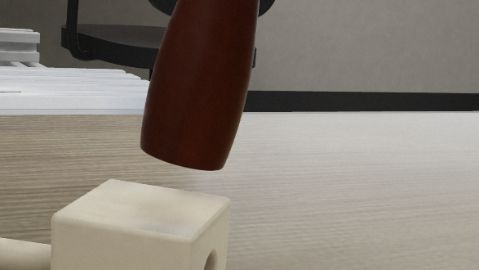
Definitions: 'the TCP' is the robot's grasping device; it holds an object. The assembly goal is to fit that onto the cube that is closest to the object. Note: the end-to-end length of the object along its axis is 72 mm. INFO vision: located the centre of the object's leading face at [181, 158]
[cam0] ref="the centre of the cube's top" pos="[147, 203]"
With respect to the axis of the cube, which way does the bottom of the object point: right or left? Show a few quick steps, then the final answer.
Bottom at [181, 158]
20 mm back along its center line: [205, 62]
If it were straight, that would be at [188, 59]
The difference has a component of 17.1 px right
At about 5.16 px/mm, that's 17.1 / 5.16 = 3.3 mm
Its back end leans asin(3.3 / 20) = 9° that way, so its bottom points left
=> Left
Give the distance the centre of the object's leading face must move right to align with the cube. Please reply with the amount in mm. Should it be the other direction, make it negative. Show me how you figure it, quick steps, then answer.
Bottom at [181, 158], cube at [147, 203]
Gap along the axis ≈ 11.4 mm
Pushed straight on, it lands at [177, 212]
Its miss has a component of 30.7 px right
Scale that way ≈ 4.92 px/mm
Offset = 30.7 / 4.92 = 6.2 mm
=> -6.2
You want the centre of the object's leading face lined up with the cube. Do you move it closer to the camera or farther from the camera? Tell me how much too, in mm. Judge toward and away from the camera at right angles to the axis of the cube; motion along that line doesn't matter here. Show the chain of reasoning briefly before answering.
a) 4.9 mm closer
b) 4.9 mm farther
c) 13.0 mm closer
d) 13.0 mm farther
Bottom at [181, 158], cube at [147, 203]
Gap along the axis ≈ 11.4 mm
Pushed straight on, it lands at [177, 212]
Its miss has a component of 6.7 px closer to the camera
Scale that way ≈ 1.38 px/mm
Offset = 6.7 / 1.38 = 4.9 mm
=> b
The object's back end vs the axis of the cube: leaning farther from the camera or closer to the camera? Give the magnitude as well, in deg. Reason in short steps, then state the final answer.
Bottom at [181, 158]
20 mm back along its center line: [205, 62]
If it were straight, that would be at [188, 59]
The difference has a component of 0.5 px farther from the camera
At about 0.72 px/mm, that's 0.5 / 0.72 = 0.7 mm
Its back end leans asin(0.7 / 20) = 2° that way, so its bottom points closer to the camera
=> Farther, 2°
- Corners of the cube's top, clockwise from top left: [50, 211], [108, 177], [232, 196], [193, 233]
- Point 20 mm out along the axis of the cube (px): [153, 109]
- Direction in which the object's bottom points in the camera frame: [-0.28, 0.93, 0.22]
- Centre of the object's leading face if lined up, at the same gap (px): [150, 150]
